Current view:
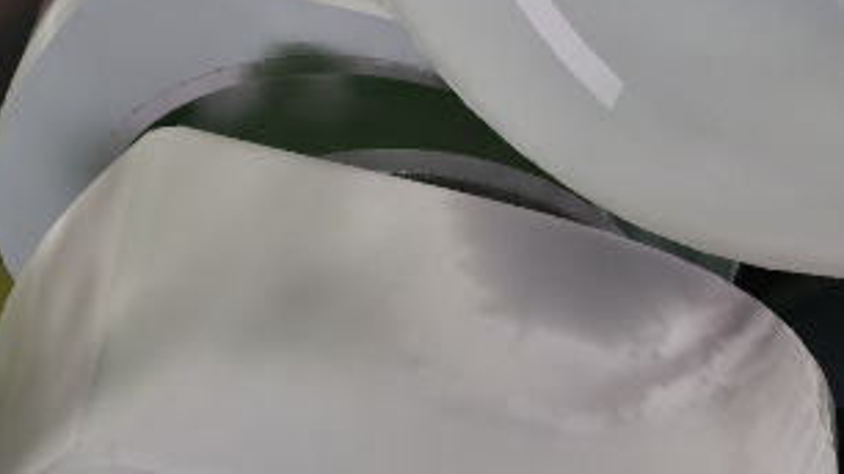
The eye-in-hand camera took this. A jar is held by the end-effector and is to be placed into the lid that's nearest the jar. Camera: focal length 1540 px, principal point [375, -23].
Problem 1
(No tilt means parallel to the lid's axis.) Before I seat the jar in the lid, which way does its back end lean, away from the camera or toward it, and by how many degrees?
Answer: Toward the camera, by 3 degrees.
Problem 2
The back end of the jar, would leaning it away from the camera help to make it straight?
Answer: Yes
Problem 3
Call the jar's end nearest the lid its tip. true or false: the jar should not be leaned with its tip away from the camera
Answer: true
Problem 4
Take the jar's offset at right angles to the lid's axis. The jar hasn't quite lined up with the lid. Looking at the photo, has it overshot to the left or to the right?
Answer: It has overshot to the right.
